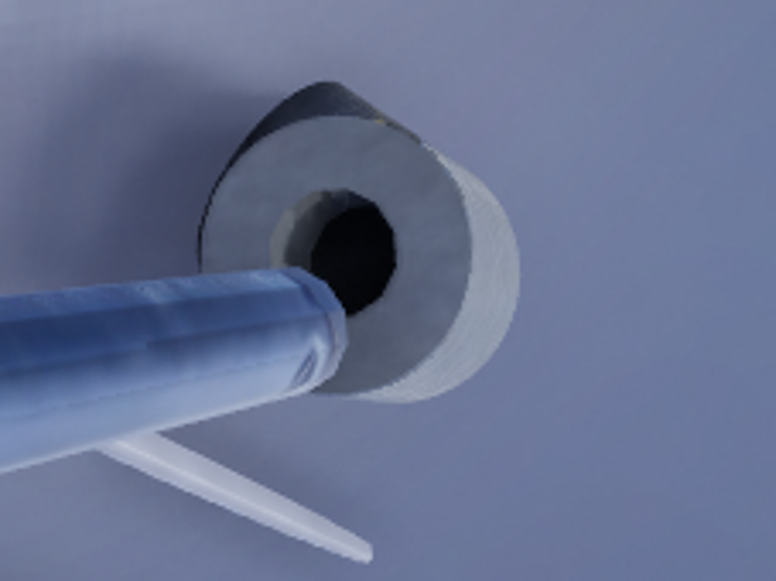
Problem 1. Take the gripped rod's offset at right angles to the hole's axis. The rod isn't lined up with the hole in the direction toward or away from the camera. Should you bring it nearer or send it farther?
Farther
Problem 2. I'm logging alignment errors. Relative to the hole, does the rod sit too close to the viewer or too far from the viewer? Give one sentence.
It sits too close to the viewer.
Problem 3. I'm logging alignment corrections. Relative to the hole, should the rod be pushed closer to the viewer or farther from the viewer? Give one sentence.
It should be pushed farther from the viewer.
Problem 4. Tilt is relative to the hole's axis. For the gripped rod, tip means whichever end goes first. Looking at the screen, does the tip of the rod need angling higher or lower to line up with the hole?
Lower
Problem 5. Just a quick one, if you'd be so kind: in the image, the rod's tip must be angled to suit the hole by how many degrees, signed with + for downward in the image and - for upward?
+7°
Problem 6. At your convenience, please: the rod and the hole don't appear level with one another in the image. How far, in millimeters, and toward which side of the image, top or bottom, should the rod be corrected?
Toward the top, 10.0 mm
